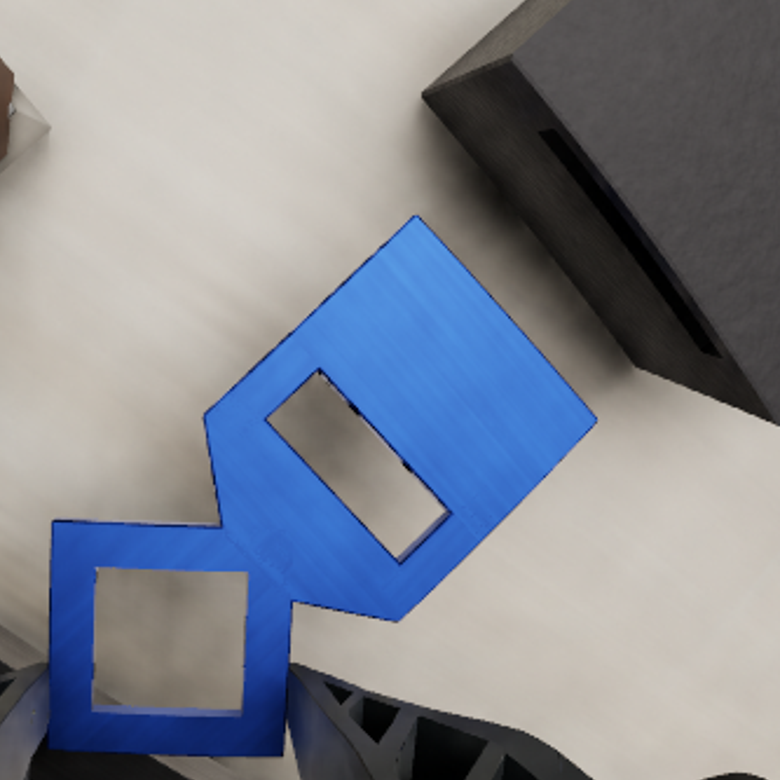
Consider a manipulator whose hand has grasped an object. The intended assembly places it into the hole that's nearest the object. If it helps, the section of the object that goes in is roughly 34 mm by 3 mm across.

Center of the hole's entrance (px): (635, 246)
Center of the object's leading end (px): (507, 318)
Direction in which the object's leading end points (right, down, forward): [0.73, -0.68, 0.04]
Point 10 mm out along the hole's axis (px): (579, 299)

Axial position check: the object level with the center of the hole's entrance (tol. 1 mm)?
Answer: No
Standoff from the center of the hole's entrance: 18.6 mm
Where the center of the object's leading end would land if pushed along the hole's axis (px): (614, 218)

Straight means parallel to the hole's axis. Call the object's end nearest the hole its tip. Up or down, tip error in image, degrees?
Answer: Up 3°

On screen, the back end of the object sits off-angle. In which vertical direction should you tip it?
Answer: Up

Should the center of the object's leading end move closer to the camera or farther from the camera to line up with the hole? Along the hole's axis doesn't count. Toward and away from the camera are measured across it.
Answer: Farther

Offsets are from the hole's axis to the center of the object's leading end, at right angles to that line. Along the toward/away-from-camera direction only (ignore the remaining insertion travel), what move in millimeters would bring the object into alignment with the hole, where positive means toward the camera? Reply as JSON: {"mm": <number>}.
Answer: {"mm": -1.6}

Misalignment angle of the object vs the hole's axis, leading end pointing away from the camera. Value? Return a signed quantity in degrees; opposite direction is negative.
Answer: 8

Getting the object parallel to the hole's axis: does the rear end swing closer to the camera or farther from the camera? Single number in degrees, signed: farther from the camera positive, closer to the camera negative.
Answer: 8

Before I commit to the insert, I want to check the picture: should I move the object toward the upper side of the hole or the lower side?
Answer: Move it toward the lower side in the picture.

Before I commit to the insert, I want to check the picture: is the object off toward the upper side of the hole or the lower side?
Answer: It's off toward the upper side in the picture.

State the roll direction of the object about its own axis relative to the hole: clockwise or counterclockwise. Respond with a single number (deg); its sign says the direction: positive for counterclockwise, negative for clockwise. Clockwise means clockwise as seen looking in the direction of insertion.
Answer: 8
